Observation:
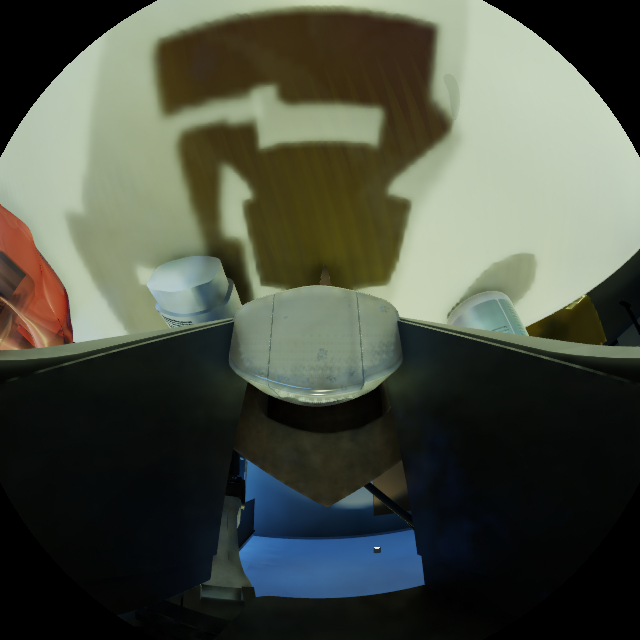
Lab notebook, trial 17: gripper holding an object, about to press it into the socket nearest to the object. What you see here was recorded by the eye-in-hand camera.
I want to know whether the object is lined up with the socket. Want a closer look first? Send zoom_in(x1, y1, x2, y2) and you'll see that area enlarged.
zoom_in(190, 260, 440, 510)
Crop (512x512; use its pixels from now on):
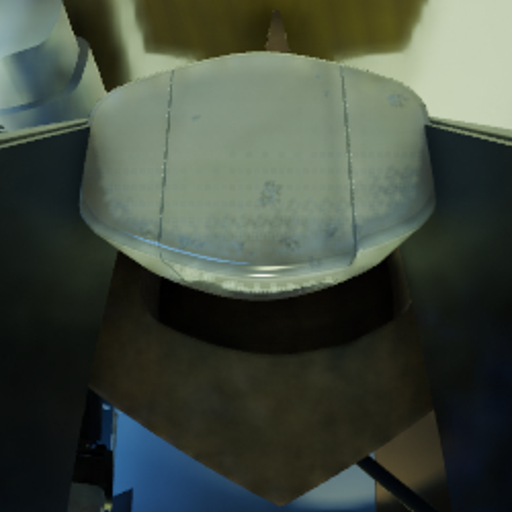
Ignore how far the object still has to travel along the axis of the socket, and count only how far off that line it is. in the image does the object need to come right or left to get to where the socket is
right
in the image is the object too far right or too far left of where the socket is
too far left
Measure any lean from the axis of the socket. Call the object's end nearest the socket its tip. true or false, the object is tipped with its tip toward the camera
false
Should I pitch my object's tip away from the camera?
No.
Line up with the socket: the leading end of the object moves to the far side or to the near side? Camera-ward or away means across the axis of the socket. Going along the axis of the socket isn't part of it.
Near side
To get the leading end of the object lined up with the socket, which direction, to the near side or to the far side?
Near side
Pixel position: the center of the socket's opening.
(278, 262)
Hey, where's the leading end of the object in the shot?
(260, 210)
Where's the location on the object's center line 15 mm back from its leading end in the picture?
(257, 182)
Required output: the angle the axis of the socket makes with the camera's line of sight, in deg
22
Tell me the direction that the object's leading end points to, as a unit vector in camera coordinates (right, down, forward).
[0.01, 0.43, 0.90]
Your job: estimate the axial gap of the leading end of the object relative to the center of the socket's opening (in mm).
4.1
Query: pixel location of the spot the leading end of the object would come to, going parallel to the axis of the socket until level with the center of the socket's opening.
(260, 220)
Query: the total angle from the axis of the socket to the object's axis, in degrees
13
